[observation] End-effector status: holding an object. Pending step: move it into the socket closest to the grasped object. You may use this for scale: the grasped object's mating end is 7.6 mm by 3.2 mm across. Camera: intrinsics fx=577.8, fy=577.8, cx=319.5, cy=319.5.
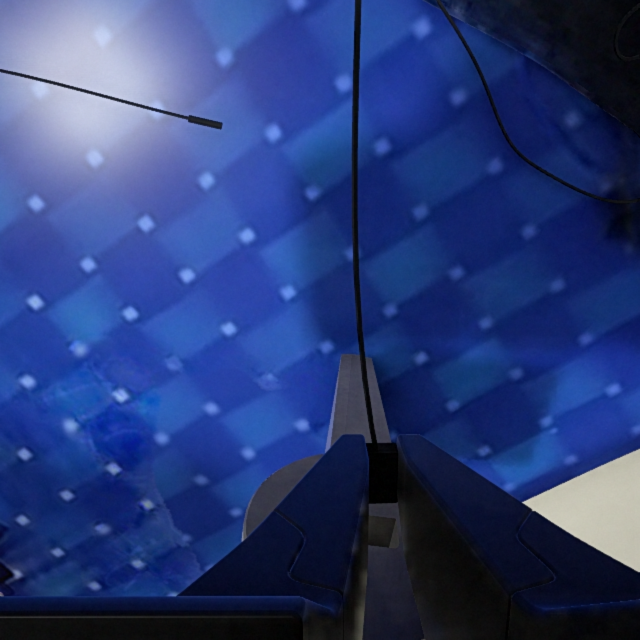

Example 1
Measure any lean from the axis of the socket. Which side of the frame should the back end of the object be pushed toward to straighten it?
Right
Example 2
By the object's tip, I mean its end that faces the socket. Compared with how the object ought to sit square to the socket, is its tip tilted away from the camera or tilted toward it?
Toward it
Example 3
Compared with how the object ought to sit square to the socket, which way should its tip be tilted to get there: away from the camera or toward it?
Away from the camera
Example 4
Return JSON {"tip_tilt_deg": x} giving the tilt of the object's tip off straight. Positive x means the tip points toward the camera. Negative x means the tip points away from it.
{"tip_tilt_deg": 3}
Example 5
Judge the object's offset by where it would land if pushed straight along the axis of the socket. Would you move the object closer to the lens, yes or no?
No
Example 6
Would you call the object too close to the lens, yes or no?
Yes
